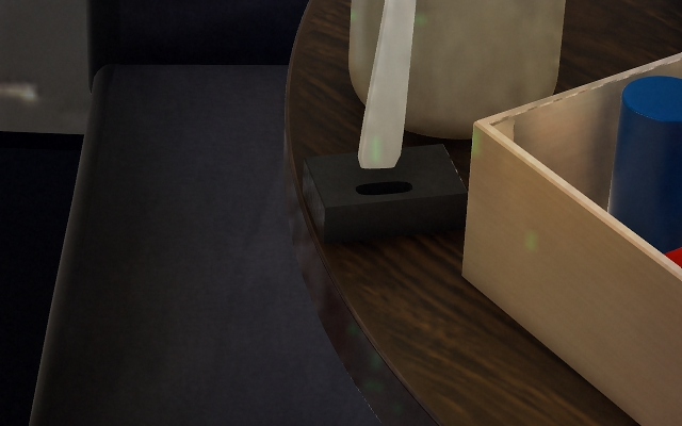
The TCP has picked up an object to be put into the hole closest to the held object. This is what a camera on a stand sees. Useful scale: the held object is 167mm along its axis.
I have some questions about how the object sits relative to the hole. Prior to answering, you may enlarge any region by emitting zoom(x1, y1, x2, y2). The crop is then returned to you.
zoom(290, 30, 480, 220)
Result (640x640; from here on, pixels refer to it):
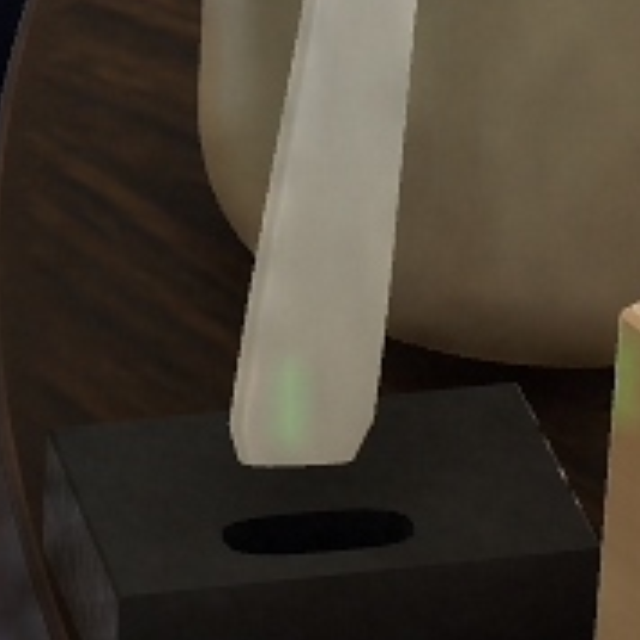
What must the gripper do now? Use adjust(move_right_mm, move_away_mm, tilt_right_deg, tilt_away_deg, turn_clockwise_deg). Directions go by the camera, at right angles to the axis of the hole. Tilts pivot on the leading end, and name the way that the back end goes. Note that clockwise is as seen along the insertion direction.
adjust(2.6, 0.5, -4, 1, 0)
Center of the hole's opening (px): x=318, y=532
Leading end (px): x=296, y=458
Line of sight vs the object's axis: 57°
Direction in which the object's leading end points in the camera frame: [-0.10, 0.82, 0.57]
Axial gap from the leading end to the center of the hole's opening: 9.1 mm
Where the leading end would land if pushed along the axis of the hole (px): x=292, y=533
